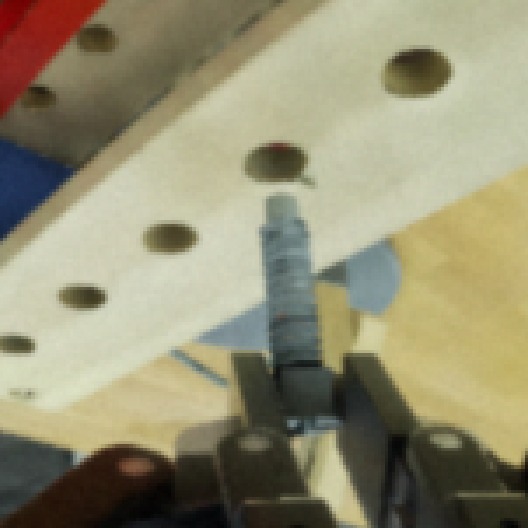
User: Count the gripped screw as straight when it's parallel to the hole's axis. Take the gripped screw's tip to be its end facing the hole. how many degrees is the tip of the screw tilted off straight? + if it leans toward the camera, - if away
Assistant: +9°

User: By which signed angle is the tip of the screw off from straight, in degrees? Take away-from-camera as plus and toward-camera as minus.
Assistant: -9°
